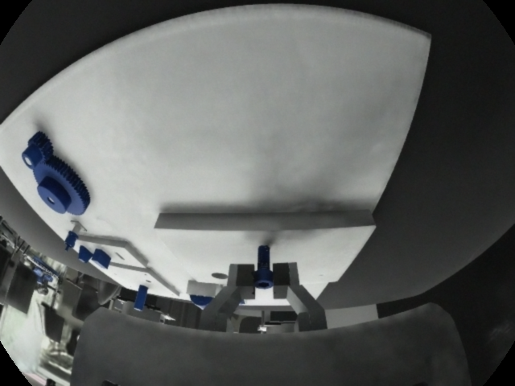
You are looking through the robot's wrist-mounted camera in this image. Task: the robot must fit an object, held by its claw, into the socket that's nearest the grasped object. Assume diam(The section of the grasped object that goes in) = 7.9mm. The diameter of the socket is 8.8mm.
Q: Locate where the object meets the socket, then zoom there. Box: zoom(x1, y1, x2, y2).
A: zoom(210, 210, 310, 310)
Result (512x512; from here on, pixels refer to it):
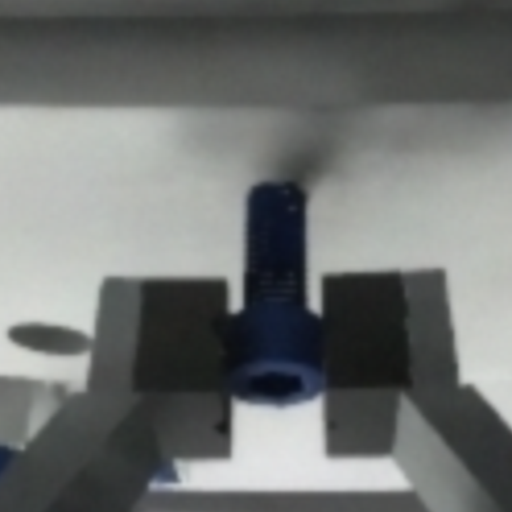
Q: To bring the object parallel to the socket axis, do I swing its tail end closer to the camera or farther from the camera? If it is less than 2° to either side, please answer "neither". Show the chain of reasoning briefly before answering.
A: If it were straight, the object would be seen about 62° from end-on
It's seen about 53° from end-on
Its tail end leans 62 - 53 = 9° closer to the camera, so its leading end points farther from the camera
Final answer: farther
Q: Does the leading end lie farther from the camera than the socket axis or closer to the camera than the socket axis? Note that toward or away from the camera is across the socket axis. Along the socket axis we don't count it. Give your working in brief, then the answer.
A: Leading end at (275, 198), socket at (278, 197)
Gap along the axis ≈ 1.5 mm
Pushed straight in, it lands at (276, 188)
Its miss has a component of 8.8 px closer to the camera
Scale that way ≈ 3.53 px/mm
Offset = 8.8 / 3.53 = 2.5 mm
Final answer: closer
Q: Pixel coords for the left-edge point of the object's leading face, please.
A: (245, 198)
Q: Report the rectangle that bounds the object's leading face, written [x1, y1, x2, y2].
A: [245, 180, 305, 216]
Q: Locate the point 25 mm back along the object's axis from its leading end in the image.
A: (275, 364)
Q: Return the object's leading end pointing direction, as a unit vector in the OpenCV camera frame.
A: [0.02, -0.60, 0.80]
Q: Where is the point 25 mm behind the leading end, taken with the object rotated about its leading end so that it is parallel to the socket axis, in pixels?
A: (272, 377)
